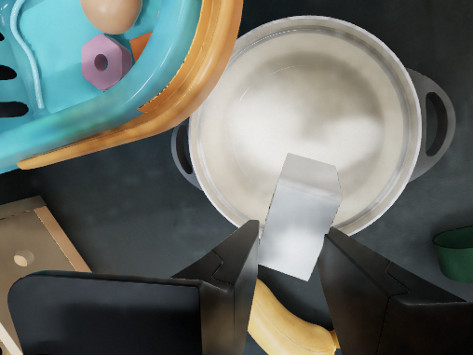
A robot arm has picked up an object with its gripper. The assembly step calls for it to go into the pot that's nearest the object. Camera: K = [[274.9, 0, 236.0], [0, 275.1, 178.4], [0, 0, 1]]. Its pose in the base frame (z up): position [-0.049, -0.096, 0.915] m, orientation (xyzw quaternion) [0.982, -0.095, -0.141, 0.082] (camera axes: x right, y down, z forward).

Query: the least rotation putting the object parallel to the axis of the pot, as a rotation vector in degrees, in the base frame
[-9, 2, 0]

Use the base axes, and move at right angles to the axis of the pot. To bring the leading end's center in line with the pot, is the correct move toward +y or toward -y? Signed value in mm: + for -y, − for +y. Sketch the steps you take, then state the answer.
Move to the right ≈ -5.0 mm, along [0.98, -0.22, 0.00]
Move toward the bottom of the picture ≈ -24.2 mm, along [-0.22, -0.98, 0.00]
y: -5.0 × -0.22 + -24.2 × -0.98 = 24.8 mm
So: -24.8

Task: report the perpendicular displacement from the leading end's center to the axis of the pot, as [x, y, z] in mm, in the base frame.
[0.4, 24.7, 0.0]

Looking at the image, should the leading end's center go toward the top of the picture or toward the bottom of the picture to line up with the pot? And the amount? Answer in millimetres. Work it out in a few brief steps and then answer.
Leading end at [298, 193], pot at [292, 139]
Gap along the axis ≈ 15.1 mm
Pushed straight in, it lands at [300, 187]
Its miss has a component of 46.8 px toward the bottom of the picture
Scale that way ≈ 1.93 px/mm
Offset = 46.8 / 1.93 = 24.2 mm
So: 24.2 mm up

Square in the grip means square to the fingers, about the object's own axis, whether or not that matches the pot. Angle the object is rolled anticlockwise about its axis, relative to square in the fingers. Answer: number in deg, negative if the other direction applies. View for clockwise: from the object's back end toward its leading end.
-12

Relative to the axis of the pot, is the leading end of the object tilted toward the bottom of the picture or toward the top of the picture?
up

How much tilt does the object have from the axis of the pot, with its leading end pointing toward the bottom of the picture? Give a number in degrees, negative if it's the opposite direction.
-9

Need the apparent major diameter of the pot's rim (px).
230

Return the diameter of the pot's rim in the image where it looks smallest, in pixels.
221

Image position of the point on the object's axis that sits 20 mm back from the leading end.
[296, 213]

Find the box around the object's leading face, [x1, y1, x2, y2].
[267, 151, 335, 232]

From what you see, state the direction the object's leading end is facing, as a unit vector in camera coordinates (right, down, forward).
[0.26, -0.34, 0.90]

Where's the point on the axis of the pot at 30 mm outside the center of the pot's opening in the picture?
[287, 143]

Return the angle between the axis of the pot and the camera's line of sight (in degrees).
5
